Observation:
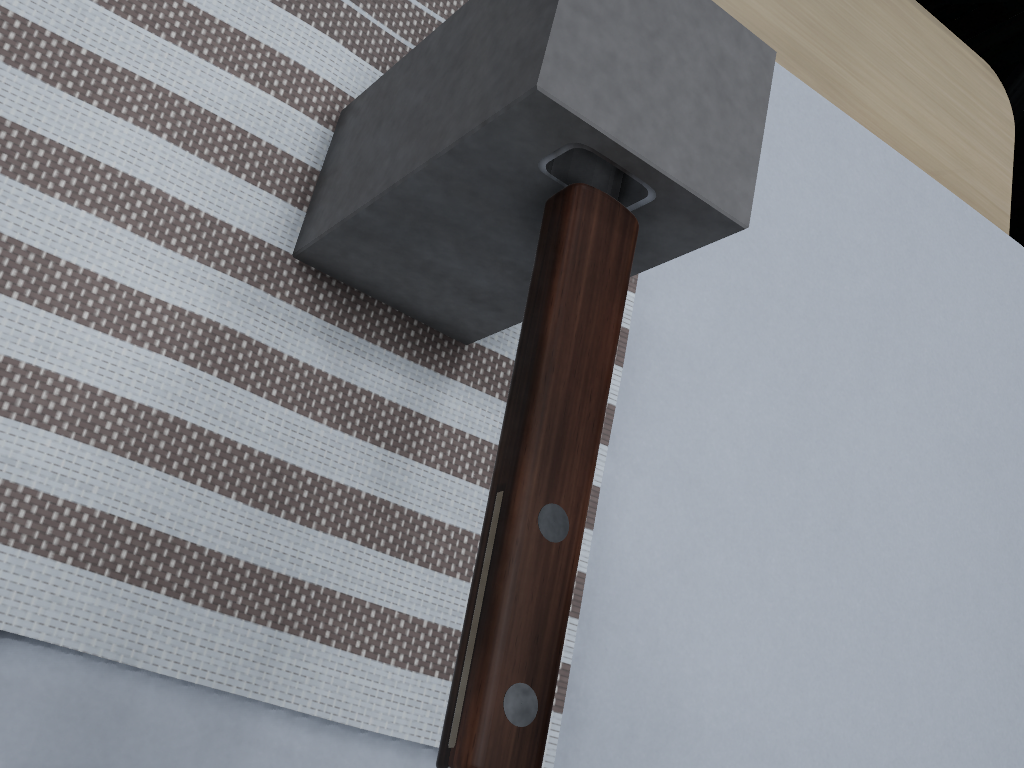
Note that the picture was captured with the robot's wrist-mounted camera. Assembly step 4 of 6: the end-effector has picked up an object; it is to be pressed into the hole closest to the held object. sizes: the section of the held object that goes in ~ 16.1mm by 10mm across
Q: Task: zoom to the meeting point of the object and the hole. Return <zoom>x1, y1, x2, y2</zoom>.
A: <zoom>350, 150, 760, 560</zoom>
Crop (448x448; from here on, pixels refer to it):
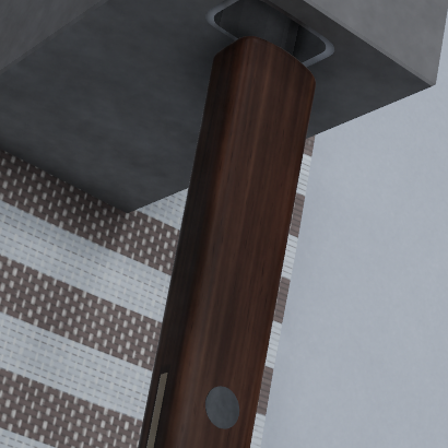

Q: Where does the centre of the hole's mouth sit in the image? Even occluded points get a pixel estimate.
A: (270, 33)

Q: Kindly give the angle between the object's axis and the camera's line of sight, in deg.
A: 54

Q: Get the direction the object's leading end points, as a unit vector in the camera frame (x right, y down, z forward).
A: [0.19, -0.88, 0.45]

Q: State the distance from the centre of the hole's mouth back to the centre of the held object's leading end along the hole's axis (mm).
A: 3

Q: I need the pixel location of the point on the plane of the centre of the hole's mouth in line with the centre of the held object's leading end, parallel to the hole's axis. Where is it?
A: (271, 42)

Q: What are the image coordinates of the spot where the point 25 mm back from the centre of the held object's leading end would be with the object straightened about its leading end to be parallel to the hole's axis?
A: (236, 195)

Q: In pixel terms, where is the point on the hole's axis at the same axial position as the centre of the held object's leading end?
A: (266, 50)

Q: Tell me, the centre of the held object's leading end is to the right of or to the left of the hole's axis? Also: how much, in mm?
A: 0 mm

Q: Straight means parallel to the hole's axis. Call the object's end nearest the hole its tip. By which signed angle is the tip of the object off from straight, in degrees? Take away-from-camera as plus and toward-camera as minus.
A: +4°

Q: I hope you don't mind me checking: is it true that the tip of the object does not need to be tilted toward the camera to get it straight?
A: No

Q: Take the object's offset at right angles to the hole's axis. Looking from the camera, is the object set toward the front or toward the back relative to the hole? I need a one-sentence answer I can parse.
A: It is set toward the back.

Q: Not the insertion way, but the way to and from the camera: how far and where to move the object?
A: 3 mm closer to the camera

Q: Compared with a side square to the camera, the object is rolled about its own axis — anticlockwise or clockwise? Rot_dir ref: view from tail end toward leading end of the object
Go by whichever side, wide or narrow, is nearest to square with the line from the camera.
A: Clockwise

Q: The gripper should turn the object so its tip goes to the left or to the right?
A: So the tip goes to the right.

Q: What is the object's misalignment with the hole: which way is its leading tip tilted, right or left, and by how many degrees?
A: Left, 2 degrees
